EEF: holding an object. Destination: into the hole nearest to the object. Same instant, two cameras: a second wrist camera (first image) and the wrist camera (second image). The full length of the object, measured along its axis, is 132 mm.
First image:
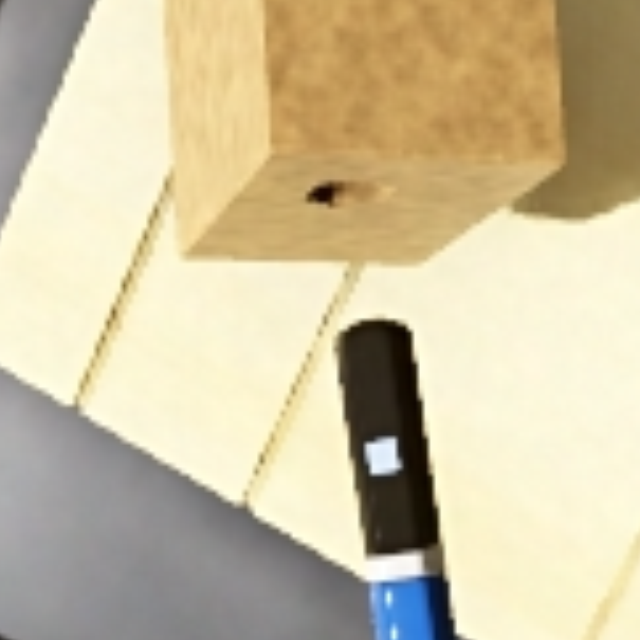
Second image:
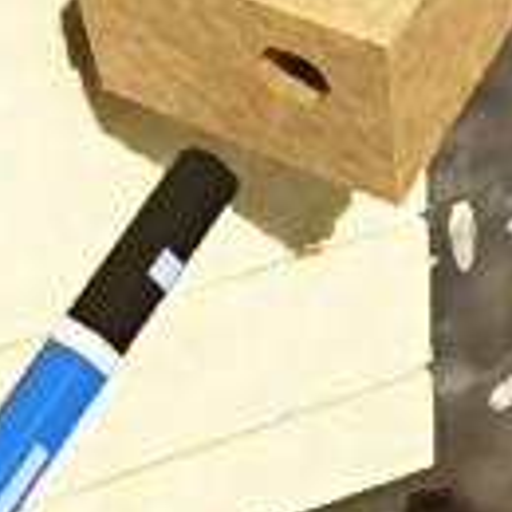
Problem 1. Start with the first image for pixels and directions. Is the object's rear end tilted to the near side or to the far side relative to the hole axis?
Far side
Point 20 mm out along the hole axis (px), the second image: [195, 220]
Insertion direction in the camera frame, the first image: [-0.06, -1.00, 0.03]

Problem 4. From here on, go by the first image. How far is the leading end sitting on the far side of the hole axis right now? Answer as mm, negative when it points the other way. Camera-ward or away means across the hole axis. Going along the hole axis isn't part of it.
4

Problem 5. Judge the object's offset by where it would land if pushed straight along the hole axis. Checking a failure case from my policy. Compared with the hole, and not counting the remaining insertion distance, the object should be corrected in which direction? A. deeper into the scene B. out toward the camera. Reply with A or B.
B
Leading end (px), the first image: [369, 319]
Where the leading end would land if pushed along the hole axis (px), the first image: [362, 203]
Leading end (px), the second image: [215, 160]
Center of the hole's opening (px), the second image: [292, 76]
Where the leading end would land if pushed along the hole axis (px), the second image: [269, 80]
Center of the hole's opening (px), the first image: [349, 193]

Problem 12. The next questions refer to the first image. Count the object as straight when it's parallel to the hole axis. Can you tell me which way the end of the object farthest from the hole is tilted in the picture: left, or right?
Right
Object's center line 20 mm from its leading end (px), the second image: [107, 315]
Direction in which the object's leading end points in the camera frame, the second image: [0.56, -0.77, 0.31]
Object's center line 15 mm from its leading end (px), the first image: [392, 471]
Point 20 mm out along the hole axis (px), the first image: [362, 400]

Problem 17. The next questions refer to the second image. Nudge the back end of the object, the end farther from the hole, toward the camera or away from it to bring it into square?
Toward the camera

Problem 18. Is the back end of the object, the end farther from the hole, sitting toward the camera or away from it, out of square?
Away from it
